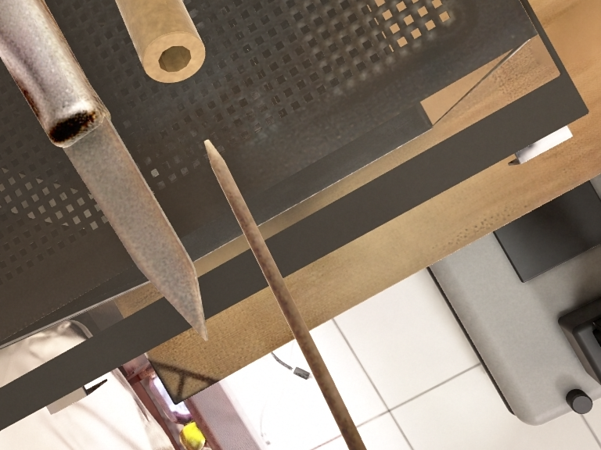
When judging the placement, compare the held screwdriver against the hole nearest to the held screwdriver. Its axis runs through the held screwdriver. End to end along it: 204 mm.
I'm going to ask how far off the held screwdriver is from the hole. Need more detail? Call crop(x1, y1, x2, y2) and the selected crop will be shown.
crop(100, 10, 300, 210)
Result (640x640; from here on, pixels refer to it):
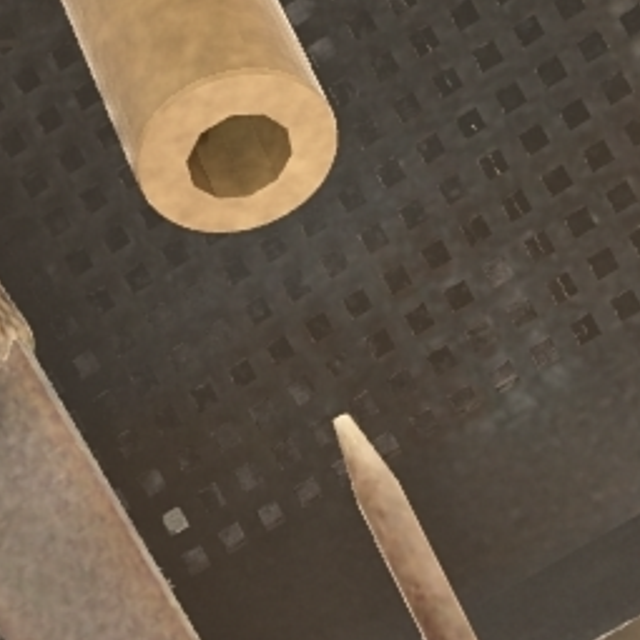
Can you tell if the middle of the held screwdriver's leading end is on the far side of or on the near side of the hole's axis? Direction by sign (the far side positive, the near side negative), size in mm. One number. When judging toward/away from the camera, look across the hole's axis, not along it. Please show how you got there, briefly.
Leading end at [341, 419], hole at [240, 157]
Gap along the axis ≈ 25.6 mm
Pushed straight in, it lands at [251, 217]
Its miss has a component of 59.6 px to the far side
Scale that way ≈ 7.72 px/mm
Offset = 59.6 / 7.72 = 7.7 mm
=> 7.7
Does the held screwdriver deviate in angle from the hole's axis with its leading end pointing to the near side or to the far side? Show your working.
Leading end at [341, 419]
10 mm back along its center line: [386, 512]
If it were straight, that would be at [380, 505]
The difference has a component of 9.7 px to the far side
At about 5.94 px/mm, that's 9.7 / 5.94 = 1.6 mm
Its rear end leans asin(1.6 / 10) = 9° that way, so its leading end points to the near side
=> Near side
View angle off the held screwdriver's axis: 64°
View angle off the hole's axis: 46°
